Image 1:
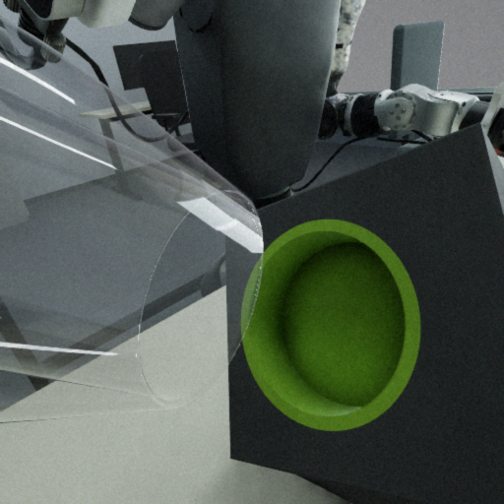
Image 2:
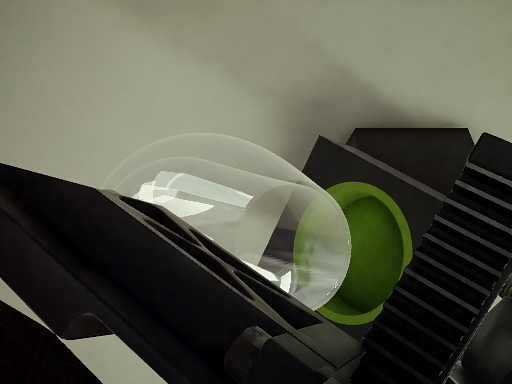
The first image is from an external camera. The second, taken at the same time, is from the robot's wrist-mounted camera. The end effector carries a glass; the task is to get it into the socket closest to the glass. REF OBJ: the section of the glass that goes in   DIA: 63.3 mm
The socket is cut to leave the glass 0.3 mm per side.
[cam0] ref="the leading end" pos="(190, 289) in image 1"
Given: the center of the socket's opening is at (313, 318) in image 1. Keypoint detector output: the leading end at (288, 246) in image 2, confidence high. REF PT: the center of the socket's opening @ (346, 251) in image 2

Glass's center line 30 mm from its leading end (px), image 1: (70, 251)
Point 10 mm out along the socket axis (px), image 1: (296, 317)
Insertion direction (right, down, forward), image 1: [0.68, 0.17, 0.71]
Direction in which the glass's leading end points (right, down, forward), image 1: [0.75, 0.33, 0.57]
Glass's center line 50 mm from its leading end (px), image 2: (215, 238)
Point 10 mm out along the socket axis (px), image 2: (334, 250)
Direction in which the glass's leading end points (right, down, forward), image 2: [0.55, 0.15, 0.82]
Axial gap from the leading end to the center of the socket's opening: 52.3 mm
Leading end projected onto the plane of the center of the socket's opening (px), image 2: (357, 253)
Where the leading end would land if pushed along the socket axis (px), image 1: (305, 301)

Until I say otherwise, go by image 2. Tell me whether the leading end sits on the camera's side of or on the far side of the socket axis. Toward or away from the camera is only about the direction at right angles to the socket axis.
Camera's side

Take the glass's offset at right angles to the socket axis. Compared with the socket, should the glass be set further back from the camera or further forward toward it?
Further back

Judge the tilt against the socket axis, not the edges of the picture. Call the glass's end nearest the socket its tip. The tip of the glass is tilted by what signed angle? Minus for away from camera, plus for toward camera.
-13°

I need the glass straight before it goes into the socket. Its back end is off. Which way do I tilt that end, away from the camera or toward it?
Away from the camera.

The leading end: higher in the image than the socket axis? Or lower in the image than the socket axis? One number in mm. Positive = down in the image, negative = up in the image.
0.4

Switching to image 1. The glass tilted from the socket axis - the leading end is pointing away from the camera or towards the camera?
Towards
